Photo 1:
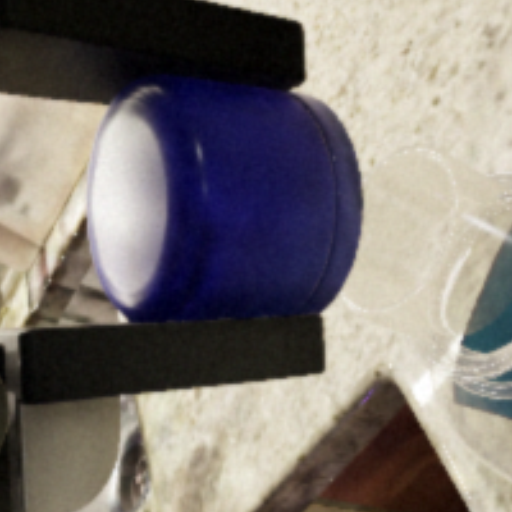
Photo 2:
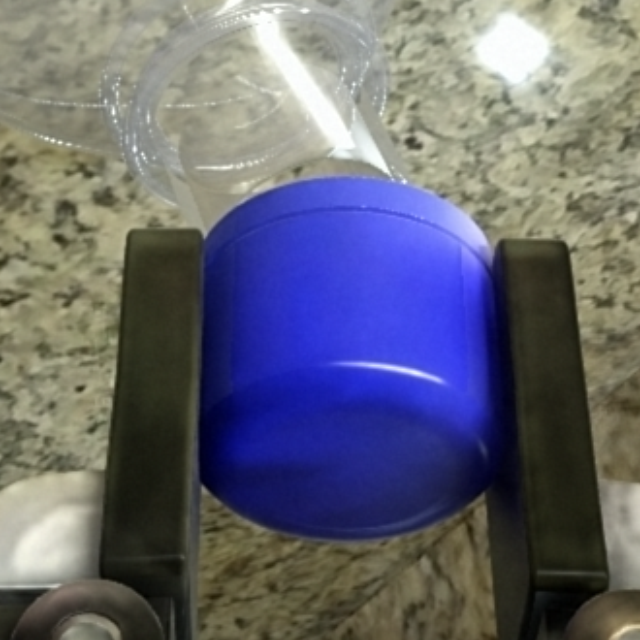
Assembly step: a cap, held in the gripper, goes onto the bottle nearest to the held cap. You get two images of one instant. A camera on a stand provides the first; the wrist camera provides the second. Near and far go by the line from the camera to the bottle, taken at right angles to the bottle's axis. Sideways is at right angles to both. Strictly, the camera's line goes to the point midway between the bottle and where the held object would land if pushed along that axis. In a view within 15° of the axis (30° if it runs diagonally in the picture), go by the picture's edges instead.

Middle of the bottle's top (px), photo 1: (390, 231)
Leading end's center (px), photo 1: (287, 210)
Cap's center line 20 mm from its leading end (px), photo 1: (152, 205)
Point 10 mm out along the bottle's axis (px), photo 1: (336, 205)
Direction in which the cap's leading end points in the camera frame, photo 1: [0.79, -0.06, 0.61]
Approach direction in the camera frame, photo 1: [0.78, 0.27, 0.56]
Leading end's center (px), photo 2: (344, 275)
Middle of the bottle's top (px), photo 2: (310, 229)
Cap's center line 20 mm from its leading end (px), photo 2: (346, 442)
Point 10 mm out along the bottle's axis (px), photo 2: (339, 297)
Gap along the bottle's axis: 12.7 mm
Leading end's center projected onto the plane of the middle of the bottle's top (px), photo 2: (305, 188)
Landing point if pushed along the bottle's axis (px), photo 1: (356, 241)

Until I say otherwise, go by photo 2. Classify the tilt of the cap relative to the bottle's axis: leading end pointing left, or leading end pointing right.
Right

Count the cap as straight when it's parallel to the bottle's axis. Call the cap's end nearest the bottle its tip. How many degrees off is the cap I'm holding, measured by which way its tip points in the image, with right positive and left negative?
18°

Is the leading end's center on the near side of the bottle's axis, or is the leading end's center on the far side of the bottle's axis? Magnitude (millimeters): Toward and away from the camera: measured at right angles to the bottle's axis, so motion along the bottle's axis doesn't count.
Near side, 6.9 mm
